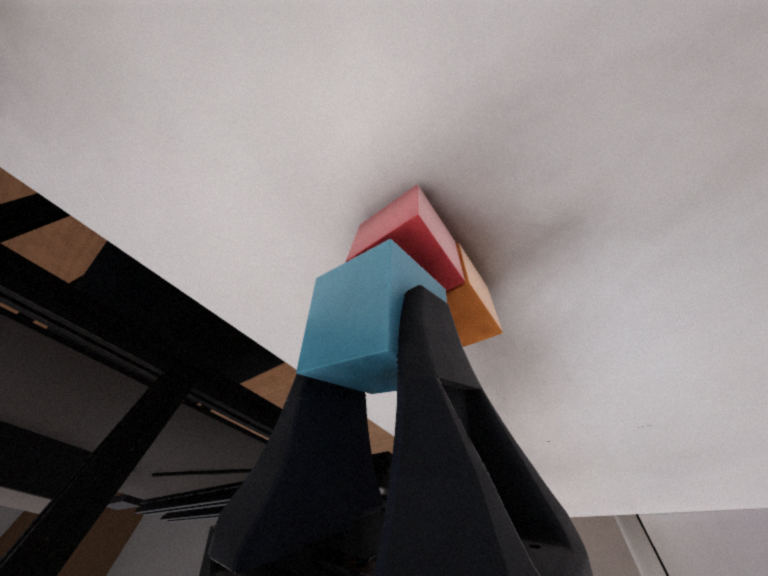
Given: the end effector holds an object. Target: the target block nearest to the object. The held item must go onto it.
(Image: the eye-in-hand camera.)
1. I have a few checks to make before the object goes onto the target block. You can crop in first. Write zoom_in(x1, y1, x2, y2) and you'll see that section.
zoom_in(250, 170, 490, 410)
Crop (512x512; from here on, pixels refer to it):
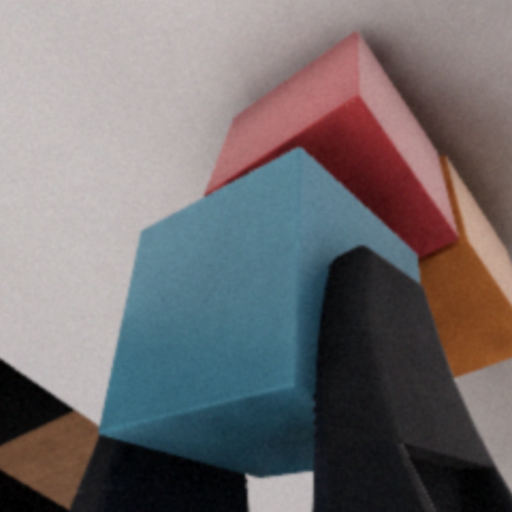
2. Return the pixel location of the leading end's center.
(281, 241)
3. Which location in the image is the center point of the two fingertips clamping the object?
(268, 302)
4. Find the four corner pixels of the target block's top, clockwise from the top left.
(199, 197), (358, 92), (461, 240), (310, 312)
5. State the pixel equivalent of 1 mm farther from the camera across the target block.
3.8
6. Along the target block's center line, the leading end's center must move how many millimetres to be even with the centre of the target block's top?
10.1 mm
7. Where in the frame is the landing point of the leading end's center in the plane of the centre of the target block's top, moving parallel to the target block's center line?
(286, 213)
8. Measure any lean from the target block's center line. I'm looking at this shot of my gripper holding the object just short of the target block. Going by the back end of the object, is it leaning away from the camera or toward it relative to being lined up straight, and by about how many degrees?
Away from the camera, 19°
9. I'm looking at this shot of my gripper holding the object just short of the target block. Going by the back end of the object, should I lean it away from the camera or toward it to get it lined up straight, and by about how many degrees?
Toward the camera, 19°
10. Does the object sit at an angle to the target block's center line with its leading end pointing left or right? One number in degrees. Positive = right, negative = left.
-4
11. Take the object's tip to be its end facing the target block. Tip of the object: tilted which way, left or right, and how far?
4° to the left
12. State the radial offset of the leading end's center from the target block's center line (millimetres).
9.6 mm
